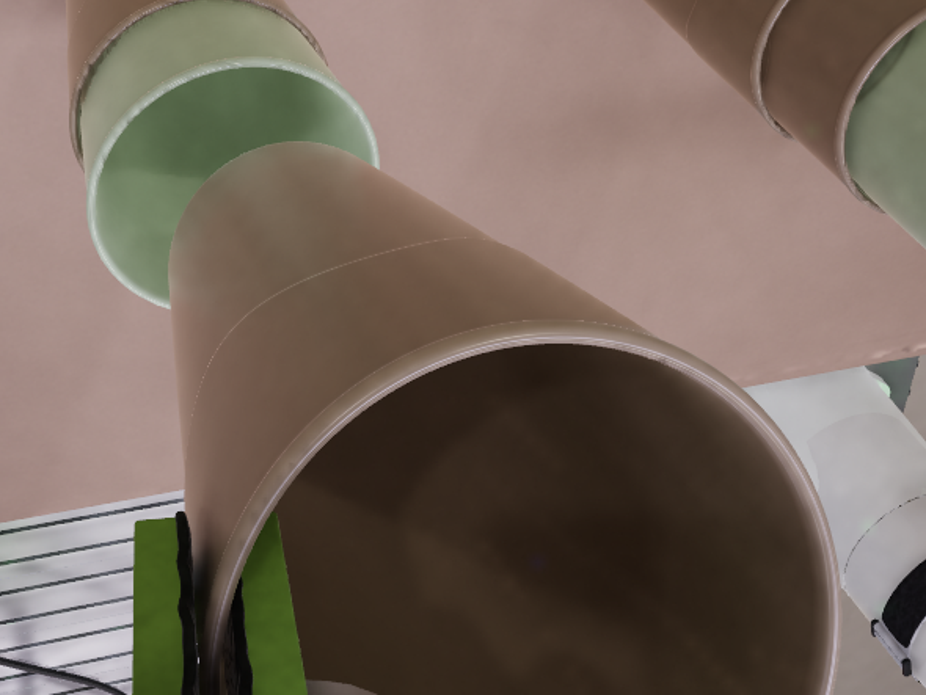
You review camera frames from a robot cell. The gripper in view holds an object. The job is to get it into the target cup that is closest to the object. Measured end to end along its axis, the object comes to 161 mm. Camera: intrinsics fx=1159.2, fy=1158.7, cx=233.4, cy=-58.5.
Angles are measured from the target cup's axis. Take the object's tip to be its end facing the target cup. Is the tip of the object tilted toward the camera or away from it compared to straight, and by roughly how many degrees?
Away from the camera, 19°

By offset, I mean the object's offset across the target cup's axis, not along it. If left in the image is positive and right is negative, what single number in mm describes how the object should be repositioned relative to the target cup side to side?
+6.7 mm

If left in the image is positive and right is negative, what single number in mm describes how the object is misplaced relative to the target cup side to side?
-6.7 mm

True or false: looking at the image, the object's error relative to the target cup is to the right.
True
